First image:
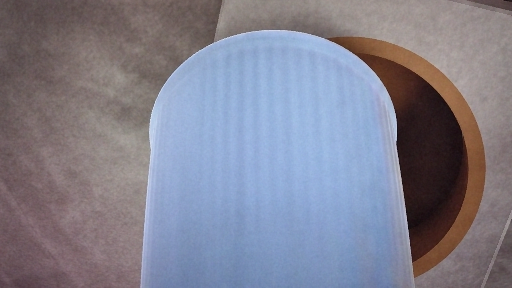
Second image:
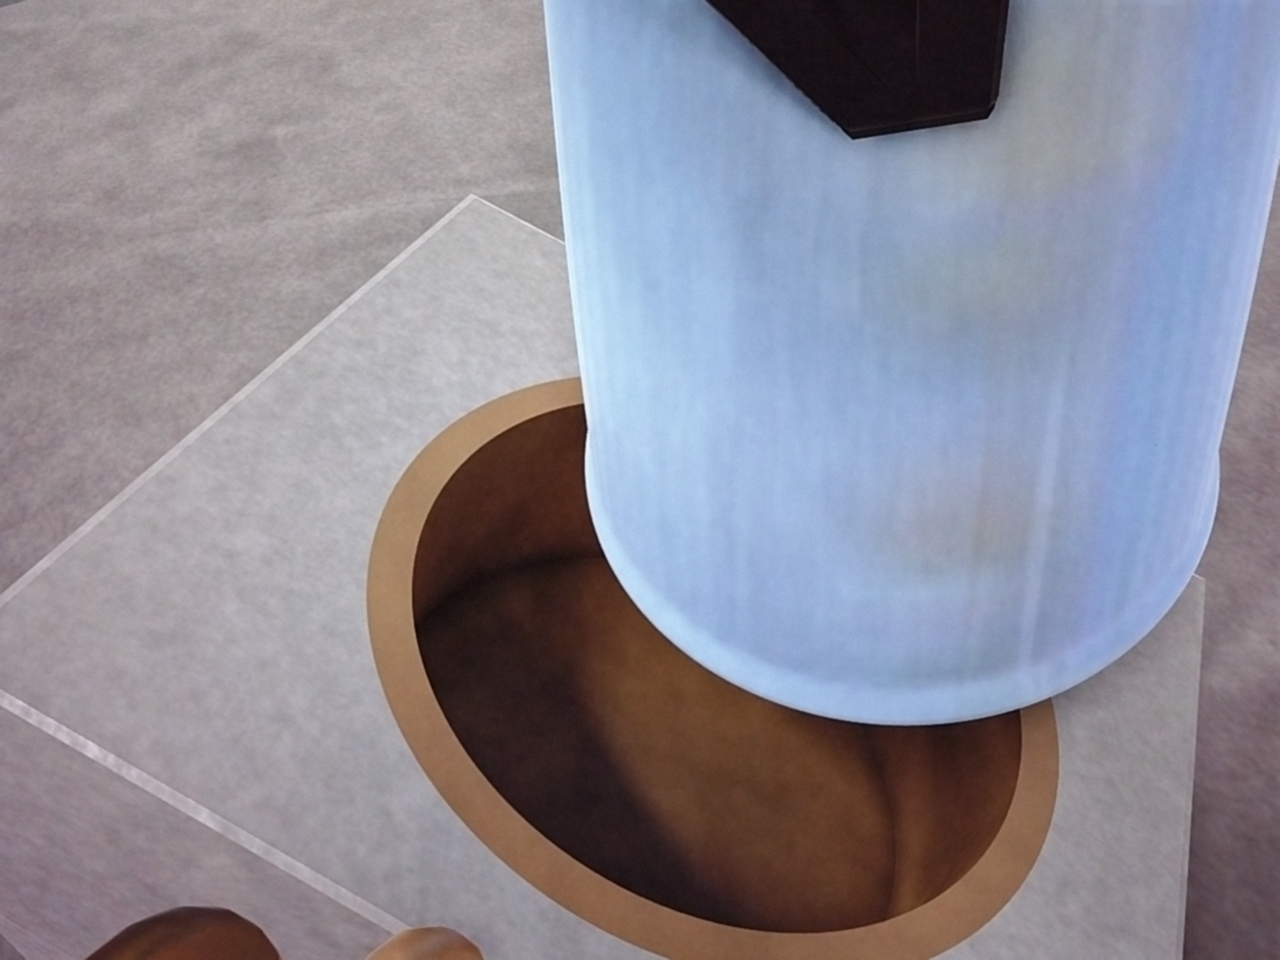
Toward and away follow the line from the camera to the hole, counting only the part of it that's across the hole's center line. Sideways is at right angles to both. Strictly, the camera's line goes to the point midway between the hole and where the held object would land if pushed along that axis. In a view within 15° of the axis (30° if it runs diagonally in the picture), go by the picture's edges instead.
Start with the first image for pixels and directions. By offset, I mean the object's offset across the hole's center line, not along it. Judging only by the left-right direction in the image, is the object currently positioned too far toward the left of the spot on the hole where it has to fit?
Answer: Yes
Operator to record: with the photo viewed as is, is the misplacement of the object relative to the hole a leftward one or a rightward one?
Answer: Leftward
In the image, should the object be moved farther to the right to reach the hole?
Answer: Yes
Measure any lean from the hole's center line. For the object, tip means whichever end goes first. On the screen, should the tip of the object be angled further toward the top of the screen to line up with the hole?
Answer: No
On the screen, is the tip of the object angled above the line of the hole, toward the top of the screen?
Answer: Yes
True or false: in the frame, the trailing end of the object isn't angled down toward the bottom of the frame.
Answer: False
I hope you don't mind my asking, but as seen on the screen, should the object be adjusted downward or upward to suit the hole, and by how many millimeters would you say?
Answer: Downward, 12.9 mm
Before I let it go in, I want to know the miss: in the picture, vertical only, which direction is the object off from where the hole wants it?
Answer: Up
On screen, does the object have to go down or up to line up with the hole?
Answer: Down
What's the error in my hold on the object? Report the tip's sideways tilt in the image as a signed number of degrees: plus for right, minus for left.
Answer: -15.1°
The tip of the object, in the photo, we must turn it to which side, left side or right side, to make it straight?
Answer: right
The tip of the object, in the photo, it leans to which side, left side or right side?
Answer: left
